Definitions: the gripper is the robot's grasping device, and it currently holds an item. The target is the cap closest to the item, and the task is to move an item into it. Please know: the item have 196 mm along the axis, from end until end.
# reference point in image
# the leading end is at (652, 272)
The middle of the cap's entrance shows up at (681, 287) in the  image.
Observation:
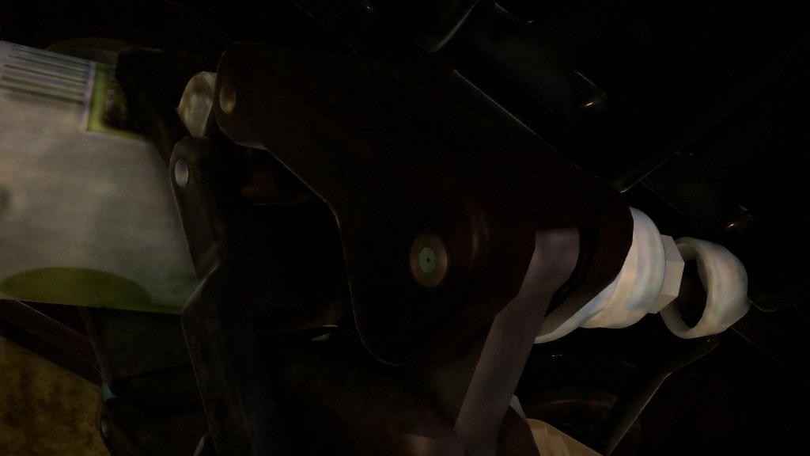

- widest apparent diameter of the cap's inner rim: 88 px
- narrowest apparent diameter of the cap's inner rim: 49 px
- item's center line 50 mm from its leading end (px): (521, 252)
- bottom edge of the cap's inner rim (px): (681, 331)
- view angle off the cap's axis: 58°
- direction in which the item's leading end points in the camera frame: [0.89, 0.14, 0.43]
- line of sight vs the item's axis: 46°
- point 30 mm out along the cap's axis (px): (592, 284)
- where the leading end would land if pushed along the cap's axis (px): (676, 273)
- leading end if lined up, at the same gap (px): (656, 286)
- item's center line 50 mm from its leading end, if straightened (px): (500, 267)

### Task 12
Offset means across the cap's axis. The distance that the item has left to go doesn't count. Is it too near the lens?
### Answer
No

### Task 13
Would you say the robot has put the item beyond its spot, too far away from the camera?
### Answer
Yes

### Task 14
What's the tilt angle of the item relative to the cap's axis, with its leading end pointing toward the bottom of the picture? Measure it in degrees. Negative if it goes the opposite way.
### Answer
5

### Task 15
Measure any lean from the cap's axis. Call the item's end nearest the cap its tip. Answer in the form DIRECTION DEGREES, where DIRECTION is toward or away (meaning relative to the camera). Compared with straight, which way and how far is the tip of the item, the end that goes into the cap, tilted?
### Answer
away 15
